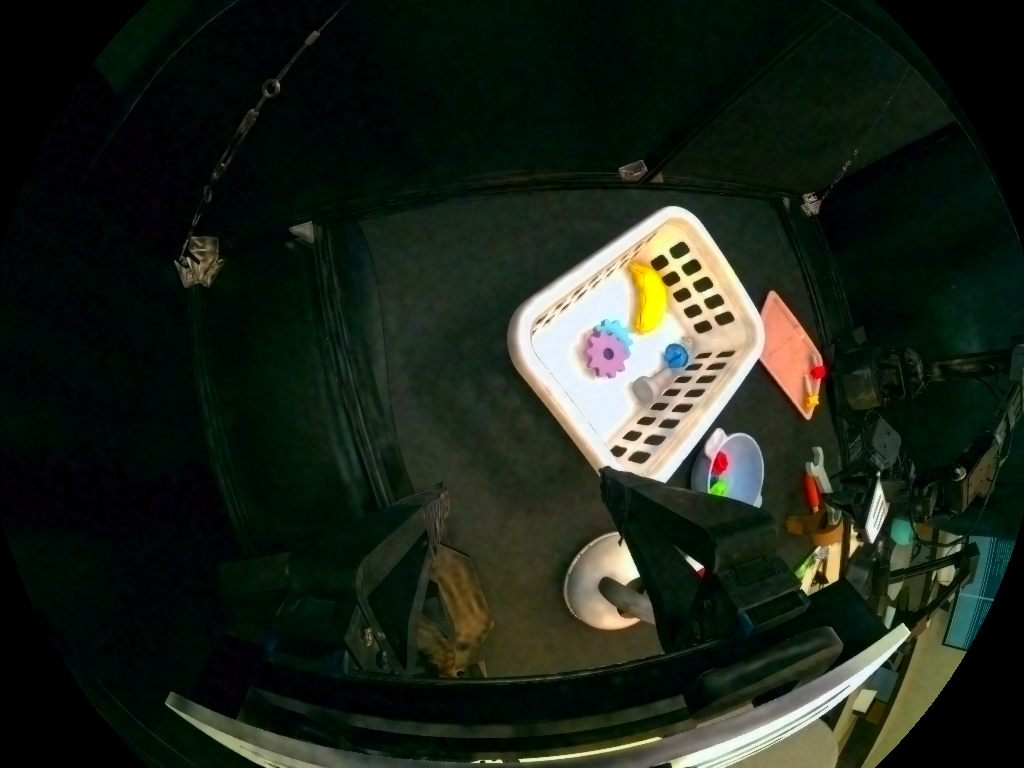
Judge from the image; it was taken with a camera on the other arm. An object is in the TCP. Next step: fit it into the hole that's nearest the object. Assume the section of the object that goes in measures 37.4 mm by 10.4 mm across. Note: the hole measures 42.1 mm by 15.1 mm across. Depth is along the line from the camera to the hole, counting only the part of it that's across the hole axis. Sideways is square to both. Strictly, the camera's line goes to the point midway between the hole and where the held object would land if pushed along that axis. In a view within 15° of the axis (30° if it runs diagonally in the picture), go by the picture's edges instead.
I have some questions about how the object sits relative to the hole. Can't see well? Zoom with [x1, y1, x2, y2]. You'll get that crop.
[760, 420, 900, 560]
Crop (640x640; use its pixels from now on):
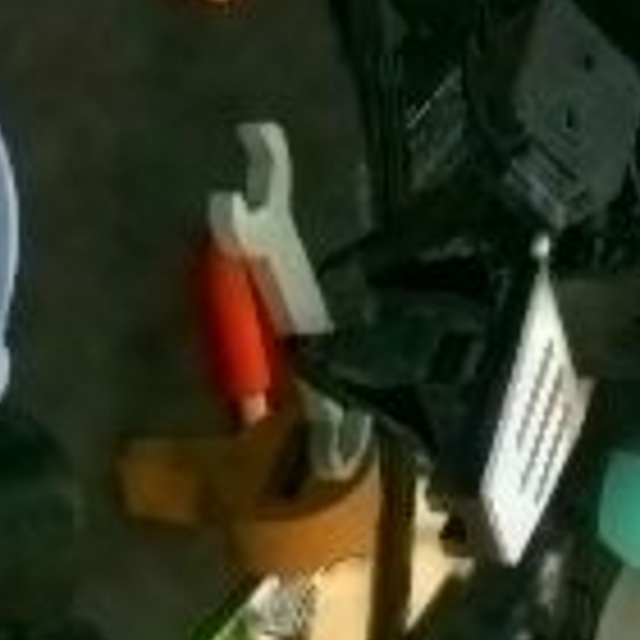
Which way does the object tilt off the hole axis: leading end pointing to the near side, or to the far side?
far side
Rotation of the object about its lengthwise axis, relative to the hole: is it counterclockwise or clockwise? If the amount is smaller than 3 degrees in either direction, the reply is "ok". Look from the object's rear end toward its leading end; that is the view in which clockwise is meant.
clockwise
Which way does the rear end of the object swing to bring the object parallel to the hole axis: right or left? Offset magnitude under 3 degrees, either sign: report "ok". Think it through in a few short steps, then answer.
Leading end at (351, 455)
50 mm back along its center line: (322, 375)
If it were straight, that would be at (340, 347)
The difference has a component of 21.8 px left
At about 2.62 px/mm, that's 21.8 / 2.62 = 8.3 mm
Its rear end leans asin(8.3 / 50) = 10° that way, so its leading end points right
Answer: right
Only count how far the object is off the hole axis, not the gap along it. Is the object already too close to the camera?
Yes
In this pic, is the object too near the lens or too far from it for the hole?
Too near
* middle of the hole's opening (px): (294, 460)
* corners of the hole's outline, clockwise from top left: (294, 423), (327, 424), (294, 498), (259, 496)
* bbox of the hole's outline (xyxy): [259, 423, 327, 498]
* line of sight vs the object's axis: 39 degrees
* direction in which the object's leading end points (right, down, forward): [0.67, 0.74, 0.07]
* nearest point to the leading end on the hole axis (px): (292, 445)
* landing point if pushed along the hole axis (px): (353, 469)
